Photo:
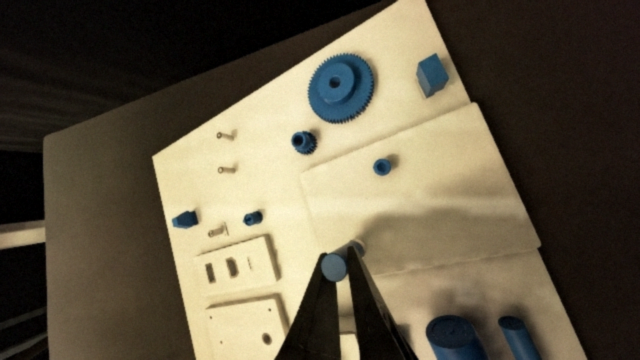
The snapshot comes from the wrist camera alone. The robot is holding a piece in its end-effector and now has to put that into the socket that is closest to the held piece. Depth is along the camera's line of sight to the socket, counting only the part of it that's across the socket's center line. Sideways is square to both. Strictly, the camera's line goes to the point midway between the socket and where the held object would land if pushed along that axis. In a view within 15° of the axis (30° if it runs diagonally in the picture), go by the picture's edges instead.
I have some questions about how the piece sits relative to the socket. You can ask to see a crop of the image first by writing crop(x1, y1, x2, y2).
crop(320, 210, 420, 310)
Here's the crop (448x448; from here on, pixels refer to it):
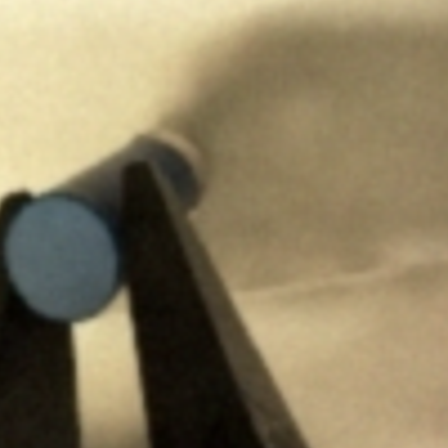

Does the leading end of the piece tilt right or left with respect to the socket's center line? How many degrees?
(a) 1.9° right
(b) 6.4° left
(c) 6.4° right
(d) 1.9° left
c

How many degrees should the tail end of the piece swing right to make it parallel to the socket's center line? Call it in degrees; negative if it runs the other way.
6.4

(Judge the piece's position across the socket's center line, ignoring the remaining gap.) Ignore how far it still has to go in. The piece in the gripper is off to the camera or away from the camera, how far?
To the camera, 1.6 mm.

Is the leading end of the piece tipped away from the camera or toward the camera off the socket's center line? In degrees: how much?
away, 5.4°

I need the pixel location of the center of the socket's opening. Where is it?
x=162, y=174

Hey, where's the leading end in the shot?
x=153, y=183

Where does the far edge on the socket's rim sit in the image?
x=142, y=210

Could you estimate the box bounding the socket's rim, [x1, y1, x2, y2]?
[119, 130, 206, 217]

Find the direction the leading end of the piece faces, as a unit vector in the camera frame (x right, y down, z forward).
[0.41, 0.14, 0.90]

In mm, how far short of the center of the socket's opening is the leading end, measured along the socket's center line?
10.3 mm
